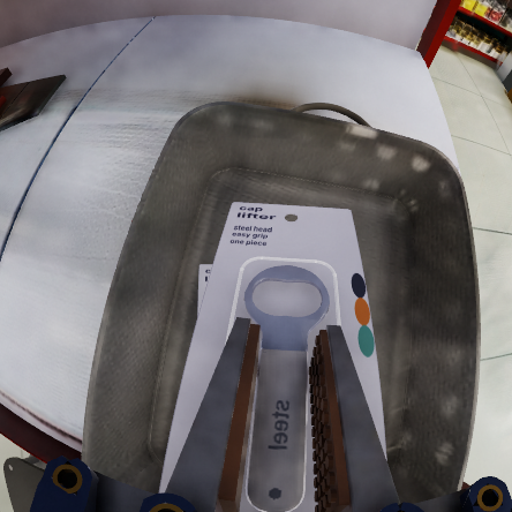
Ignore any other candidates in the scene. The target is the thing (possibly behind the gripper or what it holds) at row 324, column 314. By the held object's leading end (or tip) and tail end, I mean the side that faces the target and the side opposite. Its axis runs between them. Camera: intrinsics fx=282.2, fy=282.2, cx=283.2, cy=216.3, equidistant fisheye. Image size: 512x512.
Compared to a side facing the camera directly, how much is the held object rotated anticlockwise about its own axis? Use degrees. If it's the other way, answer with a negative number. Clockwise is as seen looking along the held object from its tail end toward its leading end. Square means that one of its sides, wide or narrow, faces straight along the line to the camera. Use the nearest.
2
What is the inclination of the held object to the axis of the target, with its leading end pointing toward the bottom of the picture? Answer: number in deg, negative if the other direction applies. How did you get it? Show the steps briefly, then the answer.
Leading end at (284, 333)
10 mm back along its center line: (286, 320)
If it were straight, that would be at (287, 331)
The difference has a component of 11.5 px toward the top of the picture
At about 2.77 px/mm, that's 11.5 / 2.77 = 4.2 mm
Its tail end leans asin(4.2 / 10) = 25° that way, so its leading end points toward the bottom of the picture
So: 25
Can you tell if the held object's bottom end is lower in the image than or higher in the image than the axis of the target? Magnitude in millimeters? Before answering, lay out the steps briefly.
Leading end at (284, 333), target at (314, 324)
Gap along the axis ≈ 41.8 mm
Pushed straight in, it lands at (276, 336)
Its miss has a component of 11.9 px toward the bottom of the picture
Scale that way ≈ 1.83 px/mm
Offset = 11.9 / 1.83 = 6.5 mm
So: Lower, 6.5 mm
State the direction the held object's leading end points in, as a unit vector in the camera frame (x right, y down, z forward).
[-0.04, 0.78, 0.63]
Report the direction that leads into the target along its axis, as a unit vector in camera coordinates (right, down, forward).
[-0.10, 0.44, 0.89]
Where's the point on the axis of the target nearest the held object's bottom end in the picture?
(335, 316)
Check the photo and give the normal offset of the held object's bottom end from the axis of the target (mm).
21.4 mm
